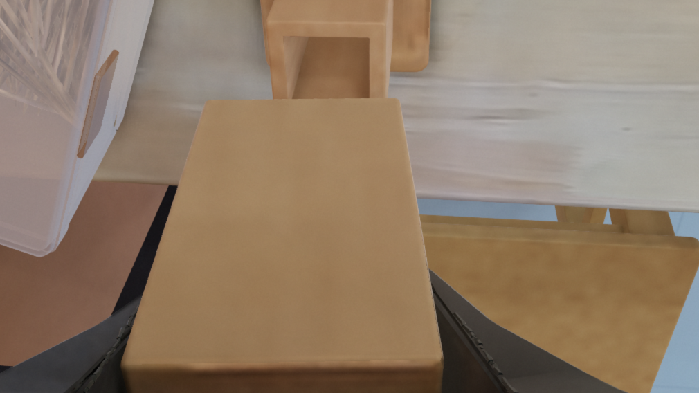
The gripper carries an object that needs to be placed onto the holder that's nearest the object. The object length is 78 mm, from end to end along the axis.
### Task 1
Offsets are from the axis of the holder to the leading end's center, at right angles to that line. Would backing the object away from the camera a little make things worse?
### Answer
Yes
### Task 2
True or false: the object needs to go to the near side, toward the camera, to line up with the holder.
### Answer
True
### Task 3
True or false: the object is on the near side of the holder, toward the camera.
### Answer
False
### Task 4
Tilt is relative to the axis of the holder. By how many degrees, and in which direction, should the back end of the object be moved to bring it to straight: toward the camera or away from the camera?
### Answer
6°, away from the camera
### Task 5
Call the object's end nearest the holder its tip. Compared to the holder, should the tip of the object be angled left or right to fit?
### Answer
Right.
